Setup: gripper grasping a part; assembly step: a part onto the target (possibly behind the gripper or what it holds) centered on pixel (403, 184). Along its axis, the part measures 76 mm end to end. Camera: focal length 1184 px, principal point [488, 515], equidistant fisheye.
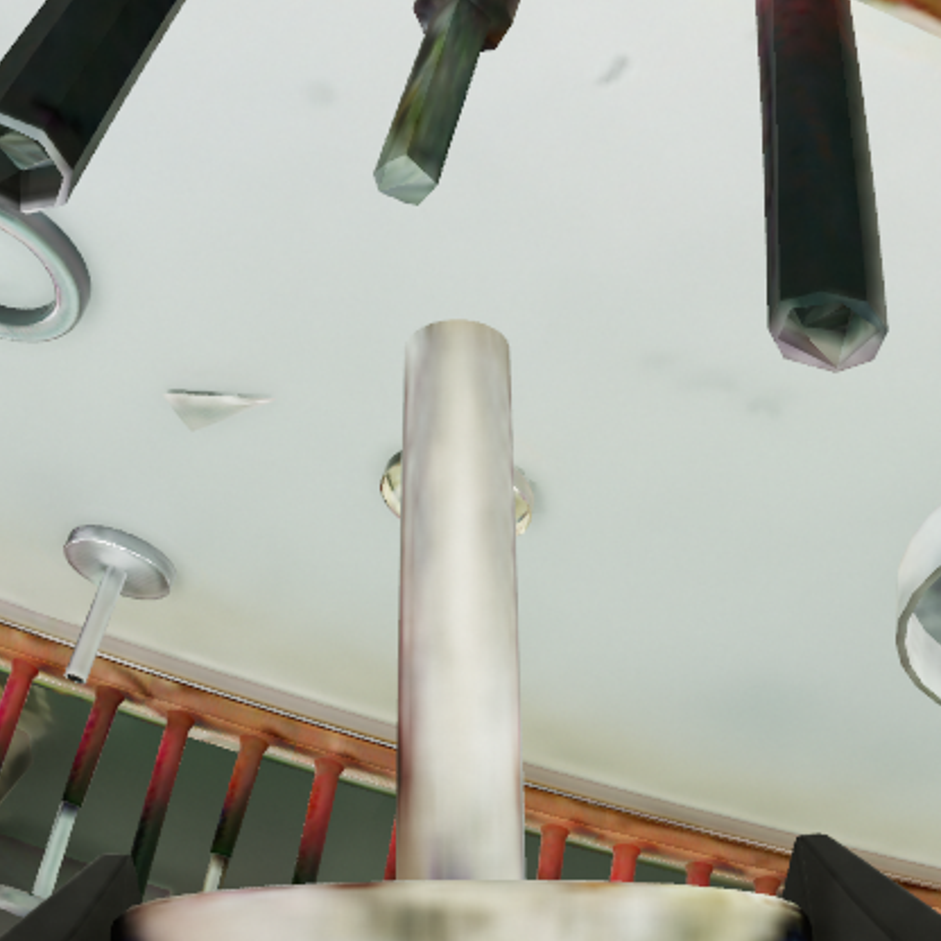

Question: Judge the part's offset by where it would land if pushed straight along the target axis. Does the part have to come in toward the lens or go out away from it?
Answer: out
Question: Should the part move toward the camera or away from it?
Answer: away
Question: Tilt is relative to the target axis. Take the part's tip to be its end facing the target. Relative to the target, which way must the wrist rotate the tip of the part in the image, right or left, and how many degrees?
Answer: Right, 13.3 degrees
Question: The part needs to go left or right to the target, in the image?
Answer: Left
